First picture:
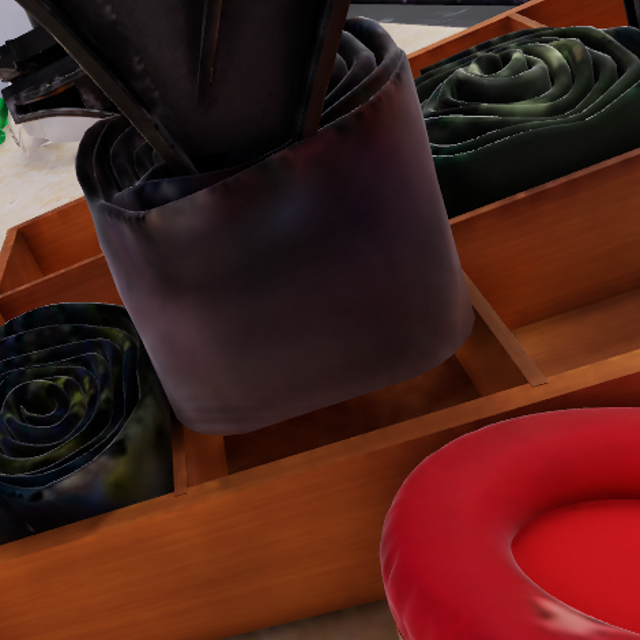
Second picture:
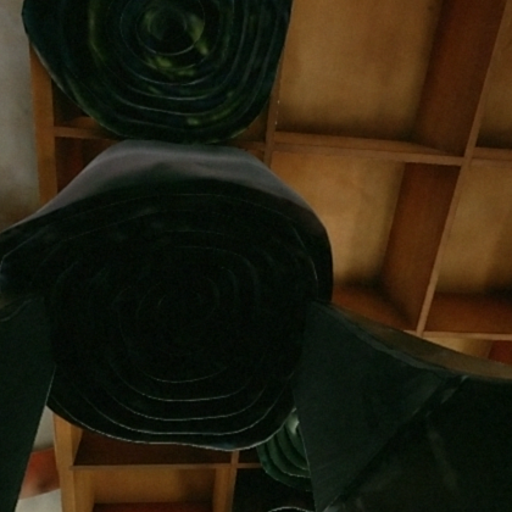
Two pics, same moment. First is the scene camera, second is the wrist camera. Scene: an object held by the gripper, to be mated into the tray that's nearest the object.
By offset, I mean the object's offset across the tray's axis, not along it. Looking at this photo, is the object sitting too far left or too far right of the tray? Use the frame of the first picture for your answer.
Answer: It's sitting too far left.

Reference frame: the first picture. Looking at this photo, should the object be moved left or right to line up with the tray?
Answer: It should be moved right.

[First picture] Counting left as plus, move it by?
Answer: -1.2 mm

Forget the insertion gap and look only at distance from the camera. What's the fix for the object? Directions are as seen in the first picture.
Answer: Move it toward the camera.
